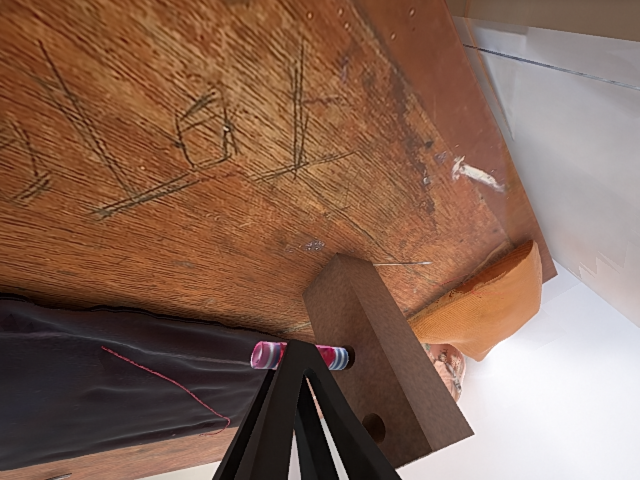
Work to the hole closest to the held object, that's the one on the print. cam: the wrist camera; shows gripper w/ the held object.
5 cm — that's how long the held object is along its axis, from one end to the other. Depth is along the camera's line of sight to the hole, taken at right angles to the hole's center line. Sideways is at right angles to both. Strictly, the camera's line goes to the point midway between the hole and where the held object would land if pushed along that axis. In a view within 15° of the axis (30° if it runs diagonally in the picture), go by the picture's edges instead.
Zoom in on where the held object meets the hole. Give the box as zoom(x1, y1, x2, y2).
zoom(220, 260, 370, 410)
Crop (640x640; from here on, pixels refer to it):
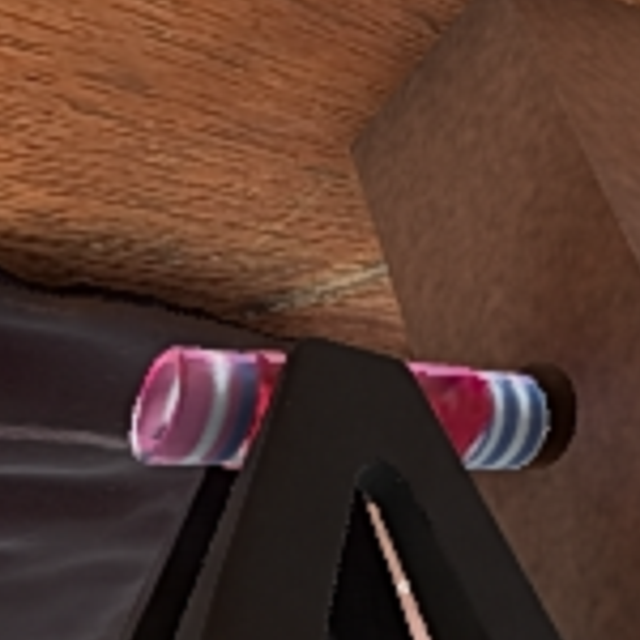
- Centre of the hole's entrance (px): (537, 414)
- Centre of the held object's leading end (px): (517, 420)
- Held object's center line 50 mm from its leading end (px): (154, 404)
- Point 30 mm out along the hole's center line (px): (347, 420)
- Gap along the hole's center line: 3.3 mm
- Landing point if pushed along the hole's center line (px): (536, 419)
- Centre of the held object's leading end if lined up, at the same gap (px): (518, 415)
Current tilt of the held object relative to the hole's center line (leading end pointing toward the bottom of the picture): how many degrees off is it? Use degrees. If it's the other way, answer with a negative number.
+3.3
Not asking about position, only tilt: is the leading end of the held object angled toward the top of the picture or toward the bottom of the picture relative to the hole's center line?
Down
